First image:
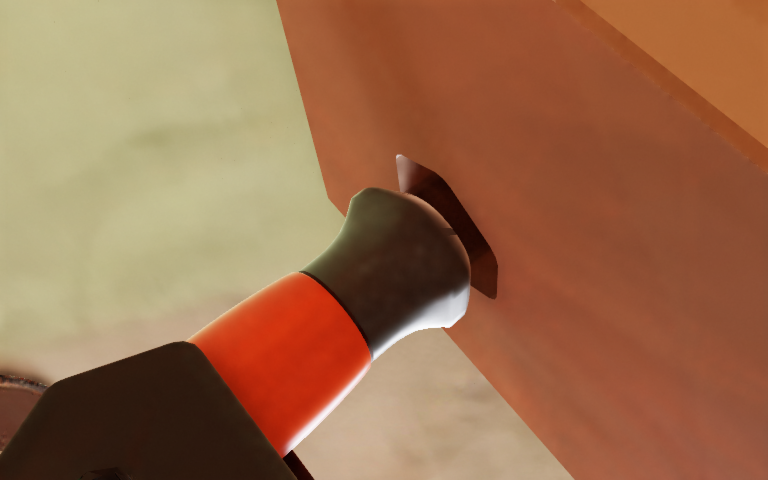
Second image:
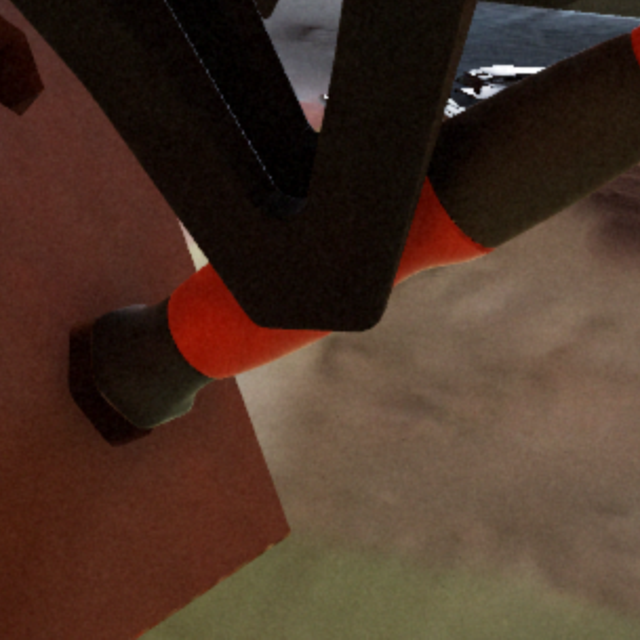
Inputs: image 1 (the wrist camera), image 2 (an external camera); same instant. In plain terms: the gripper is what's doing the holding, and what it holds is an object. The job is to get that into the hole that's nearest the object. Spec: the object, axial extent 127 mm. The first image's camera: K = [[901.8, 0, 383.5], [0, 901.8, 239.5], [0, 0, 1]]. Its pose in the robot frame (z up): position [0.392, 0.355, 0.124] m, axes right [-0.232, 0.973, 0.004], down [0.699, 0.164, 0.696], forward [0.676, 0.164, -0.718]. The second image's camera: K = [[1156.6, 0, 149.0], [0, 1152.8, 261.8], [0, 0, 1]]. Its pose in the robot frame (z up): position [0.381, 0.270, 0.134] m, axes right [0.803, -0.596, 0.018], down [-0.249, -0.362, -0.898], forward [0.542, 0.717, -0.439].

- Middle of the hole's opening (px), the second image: [112, 379]
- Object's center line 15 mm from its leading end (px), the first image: [329, 321]
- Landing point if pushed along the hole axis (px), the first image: [445, 228]
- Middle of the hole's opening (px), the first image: [445, 227]
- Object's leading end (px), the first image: [433, 236]
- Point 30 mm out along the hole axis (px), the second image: [302, 309]
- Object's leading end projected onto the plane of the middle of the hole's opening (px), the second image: [113, 379]
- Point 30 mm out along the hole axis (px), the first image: [213, 389]
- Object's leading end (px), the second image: [123, 375]
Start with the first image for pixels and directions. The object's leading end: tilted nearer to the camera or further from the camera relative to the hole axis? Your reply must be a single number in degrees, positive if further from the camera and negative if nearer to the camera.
7
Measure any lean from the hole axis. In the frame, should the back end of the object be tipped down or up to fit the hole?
up
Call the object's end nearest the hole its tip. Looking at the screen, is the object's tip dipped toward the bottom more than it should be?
No
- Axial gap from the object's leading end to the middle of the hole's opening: 1.7 mm
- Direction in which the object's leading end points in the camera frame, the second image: [-0.68, 0.43, 0.59]
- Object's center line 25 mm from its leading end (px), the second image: [263, 298]
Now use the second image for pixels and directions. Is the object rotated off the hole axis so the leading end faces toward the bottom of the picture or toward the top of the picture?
Down
